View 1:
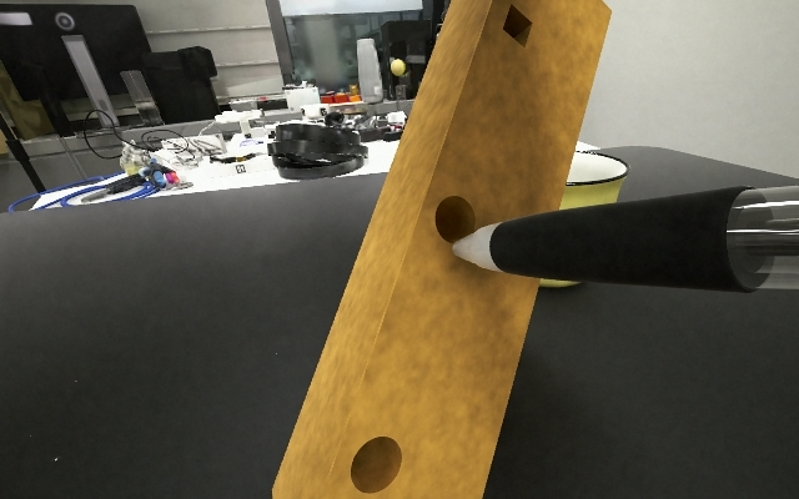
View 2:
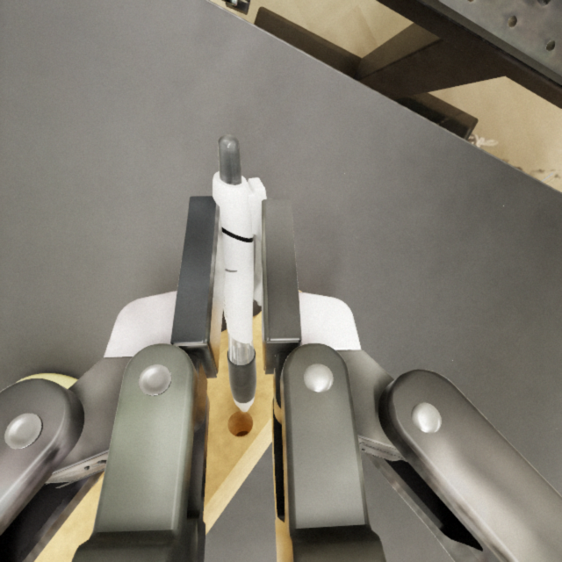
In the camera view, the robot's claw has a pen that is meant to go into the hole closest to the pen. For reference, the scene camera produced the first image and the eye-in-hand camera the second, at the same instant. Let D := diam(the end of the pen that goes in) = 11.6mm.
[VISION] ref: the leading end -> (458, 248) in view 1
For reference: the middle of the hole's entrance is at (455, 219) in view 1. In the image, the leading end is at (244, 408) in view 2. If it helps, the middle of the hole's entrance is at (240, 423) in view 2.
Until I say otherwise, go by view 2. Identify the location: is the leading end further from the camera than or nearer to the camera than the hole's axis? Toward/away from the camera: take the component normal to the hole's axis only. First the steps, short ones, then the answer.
View 2: leading end at (244, 408), hole at (240, 423)
View 1: leading end at (458, 248), hole at (455, 219)
Let g be the gap along the axis, d the offset away from view 2's camera, and s the offset to the right in view 2
s ≈ 3.1 mm
In view 2 it looks 6.4 mm out along the axis: 0.36 g + 0.93 d - 0.02 s = 6.4
In view 1 it looks -0.4 mm out along the axis: 0.58 g + 0.24 d - 0.78 s = -0.4
Solving: g = 0.7 mm, d = 6.7 mm
=> further
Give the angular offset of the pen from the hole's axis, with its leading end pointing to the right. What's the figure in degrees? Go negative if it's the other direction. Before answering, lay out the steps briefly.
Leading end at (244, 408)
50 mm back along its center line: (241, 357)
If it were straight, that would be at (238, 356)
The difference has a component of 3.3 px to the right
At about 2.58 px/mm, that's 3.3 / 2.58 = 1.3 mm
Its rear end leans asin(1.3 / 50) = 1° that way, so its leading end points to the left
=> -1
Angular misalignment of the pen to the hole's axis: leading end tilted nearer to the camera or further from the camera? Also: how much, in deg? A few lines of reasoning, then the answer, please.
If it were straight, the pen would be seen about 23° from end-on
It's seen about 22° from end-on
Its rear end leans 23 - 22 = 1° nearer to the camera, so its leading end points further from the camera
=> 1 degree further
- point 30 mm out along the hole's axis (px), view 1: (557, 203)
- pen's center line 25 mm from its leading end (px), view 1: (535, 246)
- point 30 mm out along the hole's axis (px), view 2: (236, 396)
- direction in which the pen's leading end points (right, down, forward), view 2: [-0.05, 0.67, 0.74]
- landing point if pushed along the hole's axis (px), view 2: (244, 409)
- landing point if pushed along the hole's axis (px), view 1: (456, 248)
